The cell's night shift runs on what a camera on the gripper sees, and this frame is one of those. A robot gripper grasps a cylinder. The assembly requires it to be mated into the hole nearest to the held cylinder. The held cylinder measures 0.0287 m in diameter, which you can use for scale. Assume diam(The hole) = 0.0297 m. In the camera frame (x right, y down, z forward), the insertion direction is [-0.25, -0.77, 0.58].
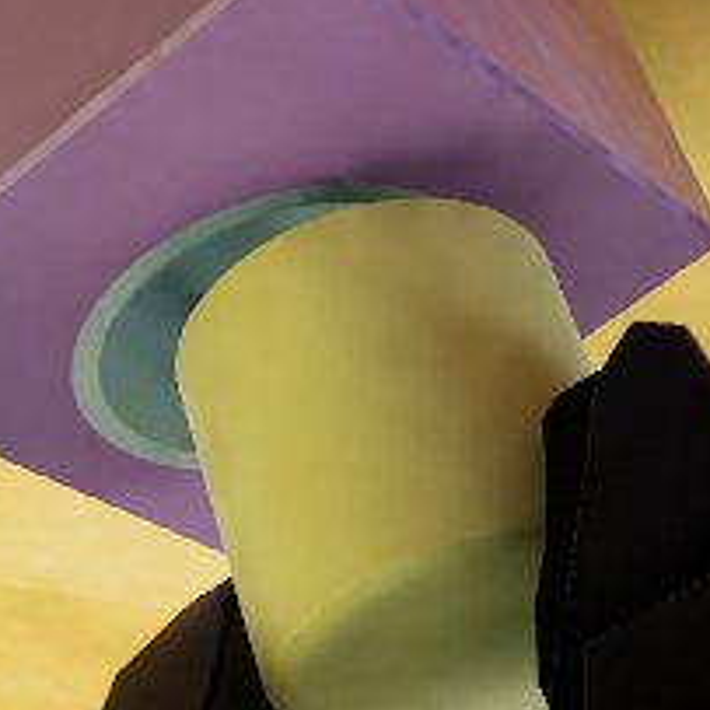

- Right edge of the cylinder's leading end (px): x=551, y=269
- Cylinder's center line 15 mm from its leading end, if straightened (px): x=425, y=495
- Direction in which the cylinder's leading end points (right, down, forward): [-0.23, -0.77, 0.60]
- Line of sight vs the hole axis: 54 degrees
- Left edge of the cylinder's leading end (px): x=181, y=394
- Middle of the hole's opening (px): x=288, y=336
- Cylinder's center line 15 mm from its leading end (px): x=421, y=494
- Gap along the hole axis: 5.0 mm
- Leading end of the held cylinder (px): x=365, y=332
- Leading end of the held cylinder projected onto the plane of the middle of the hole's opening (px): x=346, y=281
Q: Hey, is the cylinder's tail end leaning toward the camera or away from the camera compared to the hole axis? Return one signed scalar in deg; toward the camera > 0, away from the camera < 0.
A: 1
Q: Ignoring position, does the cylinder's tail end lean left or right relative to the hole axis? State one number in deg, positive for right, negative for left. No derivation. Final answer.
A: -1
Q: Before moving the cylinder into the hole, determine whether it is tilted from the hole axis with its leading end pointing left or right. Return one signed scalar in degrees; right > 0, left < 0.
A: 1
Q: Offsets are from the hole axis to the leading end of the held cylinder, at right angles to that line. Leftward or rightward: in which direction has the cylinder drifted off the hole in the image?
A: Rightward
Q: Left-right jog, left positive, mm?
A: 5.5 mm
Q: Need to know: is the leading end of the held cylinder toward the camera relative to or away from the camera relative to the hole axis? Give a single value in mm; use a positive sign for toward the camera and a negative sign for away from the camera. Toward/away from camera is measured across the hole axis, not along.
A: 4.1
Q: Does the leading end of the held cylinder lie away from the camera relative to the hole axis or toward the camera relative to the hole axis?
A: Toward
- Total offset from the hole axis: 6.9 mm
